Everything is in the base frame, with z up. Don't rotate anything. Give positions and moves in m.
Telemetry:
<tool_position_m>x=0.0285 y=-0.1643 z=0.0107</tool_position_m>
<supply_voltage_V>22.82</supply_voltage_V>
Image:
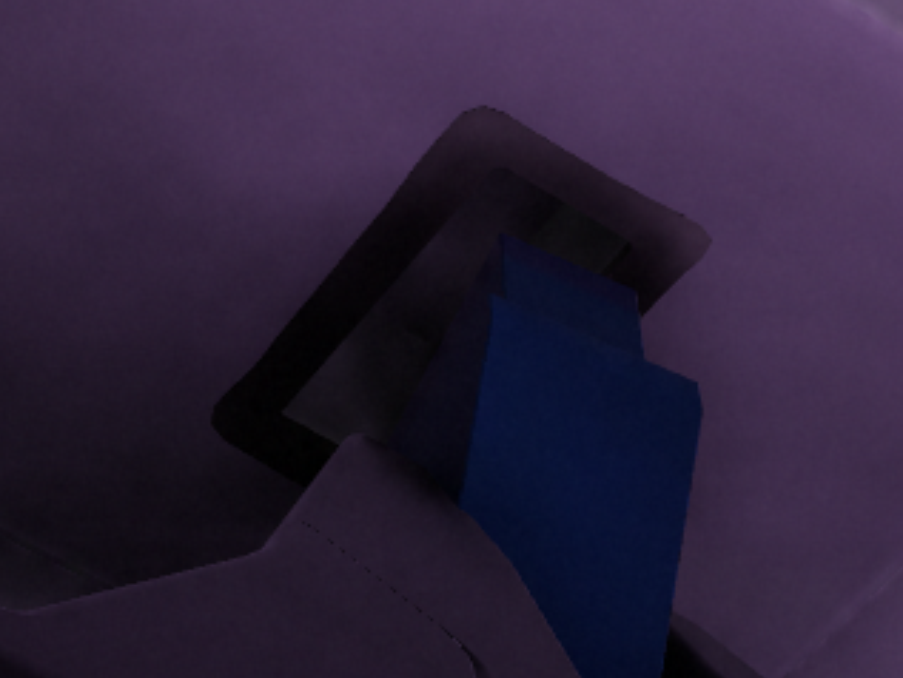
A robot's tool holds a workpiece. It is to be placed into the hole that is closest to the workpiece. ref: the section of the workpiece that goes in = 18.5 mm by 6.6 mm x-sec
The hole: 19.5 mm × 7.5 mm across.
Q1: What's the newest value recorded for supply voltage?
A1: 22.82 V
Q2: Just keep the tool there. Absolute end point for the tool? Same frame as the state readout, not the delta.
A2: x=0.0285 y=-0.1643 z=0.0107
